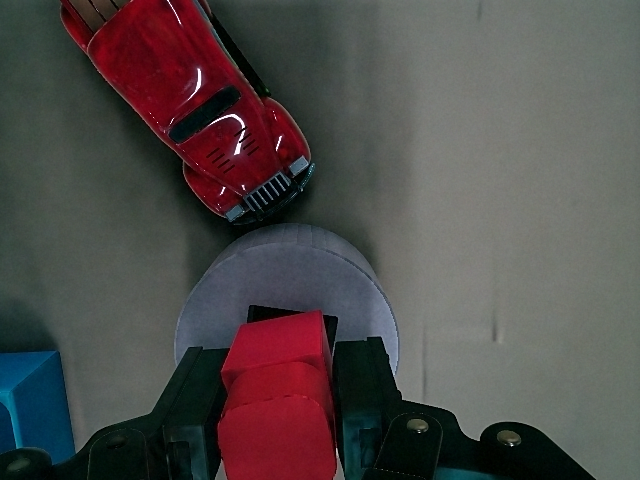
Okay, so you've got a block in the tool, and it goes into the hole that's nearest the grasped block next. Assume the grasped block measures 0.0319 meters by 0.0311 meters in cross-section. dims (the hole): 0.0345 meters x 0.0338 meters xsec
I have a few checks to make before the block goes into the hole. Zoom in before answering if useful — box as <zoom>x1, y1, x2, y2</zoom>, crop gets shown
<zoom>190, 240, 420, 470</zoom>
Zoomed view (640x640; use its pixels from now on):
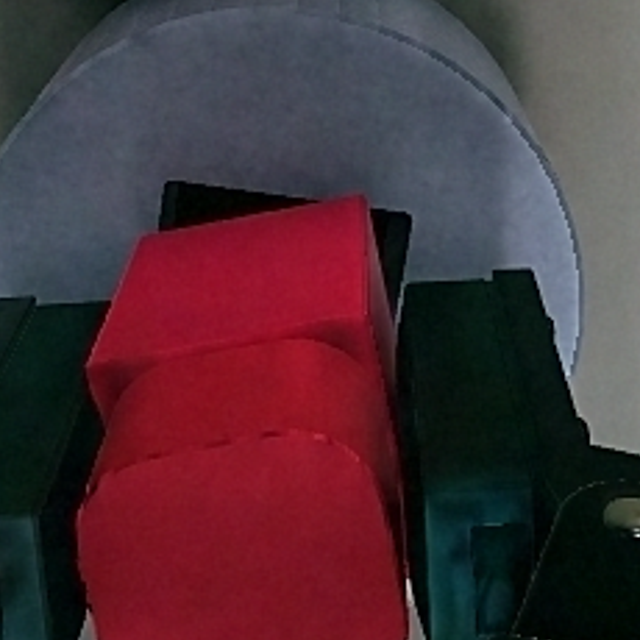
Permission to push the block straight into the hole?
No. Twist the block 20 degrees clockwise, as seen from its tail end. Then guide it straight in.
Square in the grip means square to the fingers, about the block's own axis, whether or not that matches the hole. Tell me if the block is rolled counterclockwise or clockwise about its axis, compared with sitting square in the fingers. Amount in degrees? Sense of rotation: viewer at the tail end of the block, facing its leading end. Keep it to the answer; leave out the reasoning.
Counterclockwise, 8 degrees
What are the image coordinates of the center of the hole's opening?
[271, 315]
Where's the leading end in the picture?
[275, 324]
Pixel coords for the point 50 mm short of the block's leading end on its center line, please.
[248, 534]
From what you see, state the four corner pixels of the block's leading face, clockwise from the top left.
[136, 235], [365, 192], [410, 410], [188, 451]
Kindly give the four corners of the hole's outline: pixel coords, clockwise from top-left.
[164, 179], [413, 213], [374, 444], [133, 413]
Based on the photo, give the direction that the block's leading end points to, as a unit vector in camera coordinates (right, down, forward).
[-0.01, -0.18, 0.98]
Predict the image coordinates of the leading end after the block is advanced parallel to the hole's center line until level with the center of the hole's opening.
[276, 316]
